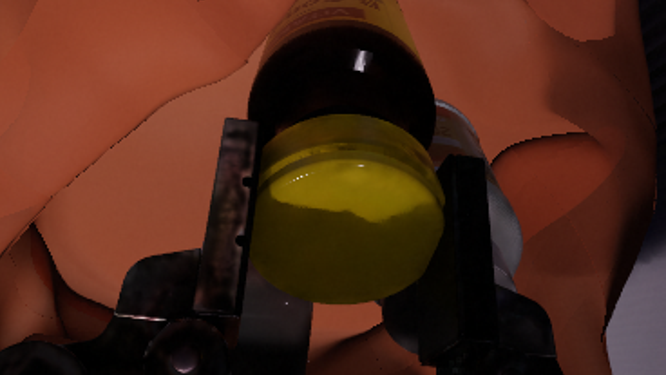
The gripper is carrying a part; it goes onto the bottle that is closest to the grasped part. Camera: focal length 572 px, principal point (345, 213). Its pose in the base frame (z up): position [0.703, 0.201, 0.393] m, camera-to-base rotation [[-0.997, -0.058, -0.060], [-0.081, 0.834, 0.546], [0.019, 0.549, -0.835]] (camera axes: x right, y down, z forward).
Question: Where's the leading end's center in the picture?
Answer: (342, 195)

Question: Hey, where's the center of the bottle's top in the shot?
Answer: (343, 171)

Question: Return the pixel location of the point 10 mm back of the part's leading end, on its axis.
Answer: (344, 228)

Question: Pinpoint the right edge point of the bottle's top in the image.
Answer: (414, 168)

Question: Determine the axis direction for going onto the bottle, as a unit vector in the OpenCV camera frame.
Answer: [-0.02, -0.55, 0.84]

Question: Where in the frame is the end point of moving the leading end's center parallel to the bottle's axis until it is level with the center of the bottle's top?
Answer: (341, 172)

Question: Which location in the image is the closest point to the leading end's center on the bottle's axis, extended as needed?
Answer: (344, 193)

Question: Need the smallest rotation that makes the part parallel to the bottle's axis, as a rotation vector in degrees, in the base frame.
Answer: [9, 2, 0]

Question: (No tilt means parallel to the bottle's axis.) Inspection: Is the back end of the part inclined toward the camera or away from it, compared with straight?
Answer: The back end is inclined 9.0° away from the camera.

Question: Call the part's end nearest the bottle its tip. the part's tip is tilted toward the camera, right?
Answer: yes

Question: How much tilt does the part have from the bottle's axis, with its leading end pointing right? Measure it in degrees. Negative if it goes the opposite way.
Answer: -1.4

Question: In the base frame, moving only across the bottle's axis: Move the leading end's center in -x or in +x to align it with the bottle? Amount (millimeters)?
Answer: 0 mm

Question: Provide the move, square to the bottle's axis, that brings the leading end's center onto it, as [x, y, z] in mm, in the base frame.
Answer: [-0.4, -0.4, 0.0]

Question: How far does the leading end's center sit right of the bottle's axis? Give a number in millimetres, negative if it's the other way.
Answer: 0

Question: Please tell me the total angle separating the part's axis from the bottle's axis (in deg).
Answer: 9.1
